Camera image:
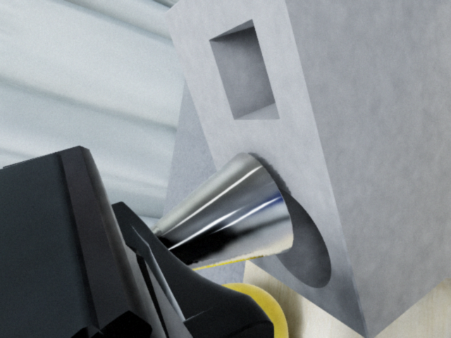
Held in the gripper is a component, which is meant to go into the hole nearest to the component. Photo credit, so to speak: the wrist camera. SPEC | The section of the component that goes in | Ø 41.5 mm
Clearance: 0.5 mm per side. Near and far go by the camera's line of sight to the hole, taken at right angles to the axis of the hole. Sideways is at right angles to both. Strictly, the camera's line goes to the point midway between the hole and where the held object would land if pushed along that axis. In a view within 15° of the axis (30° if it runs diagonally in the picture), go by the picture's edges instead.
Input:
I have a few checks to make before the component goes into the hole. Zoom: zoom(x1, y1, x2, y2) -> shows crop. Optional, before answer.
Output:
zoom(110, 58, 390, 338)
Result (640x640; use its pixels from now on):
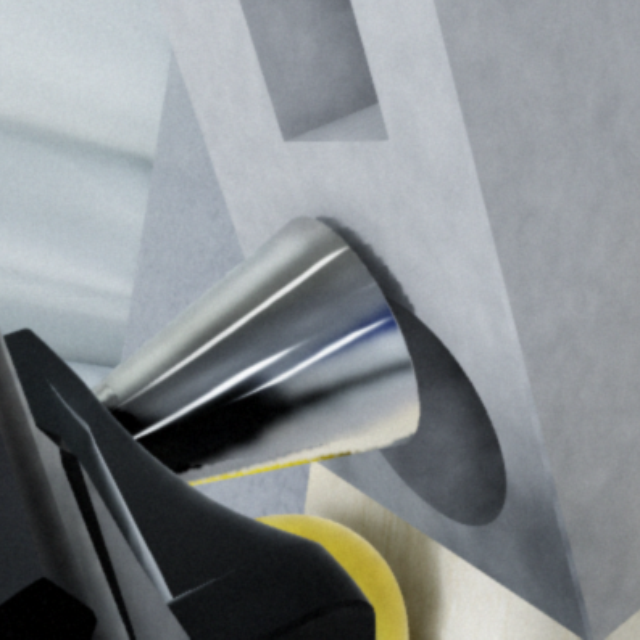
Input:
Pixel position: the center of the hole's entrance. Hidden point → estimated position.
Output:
(411, 408)
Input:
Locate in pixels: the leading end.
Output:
(344, 330)
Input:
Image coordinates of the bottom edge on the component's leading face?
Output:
(404, 443)
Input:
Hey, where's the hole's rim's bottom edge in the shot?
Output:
(479, 526)
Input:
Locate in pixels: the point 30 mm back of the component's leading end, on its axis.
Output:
(183, 408)
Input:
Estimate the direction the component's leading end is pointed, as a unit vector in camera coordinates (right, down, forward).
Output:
[0.87, -0.38, 0.31]
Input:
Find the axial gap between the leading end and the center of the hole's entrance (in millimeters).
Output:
3.4 mm
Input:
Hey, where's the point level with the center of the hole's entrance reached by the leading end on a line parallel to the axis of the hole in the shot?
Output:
(360, 322)
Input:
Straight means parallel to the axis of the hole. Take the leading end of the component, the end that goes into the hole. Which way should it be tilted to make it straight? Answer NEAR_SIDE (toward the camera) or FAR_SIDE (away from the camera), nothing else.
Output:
FAR_SIDE
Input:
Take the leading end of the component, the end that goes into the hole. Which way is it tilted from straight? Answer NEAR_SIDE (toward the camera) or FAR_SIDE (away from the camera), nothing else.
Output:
NEAR_SIDE
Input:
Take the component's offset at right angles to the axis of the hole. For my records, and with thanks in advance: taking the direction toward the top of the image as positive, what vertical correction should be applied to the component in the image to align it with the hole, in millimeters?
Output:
-16.5 mm
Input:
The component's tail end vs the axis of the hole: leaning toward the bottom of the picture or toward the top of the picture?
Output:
up
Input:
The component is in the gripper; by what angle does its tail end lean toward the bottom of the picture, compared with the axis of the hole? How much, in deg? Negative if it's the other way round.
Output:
-2
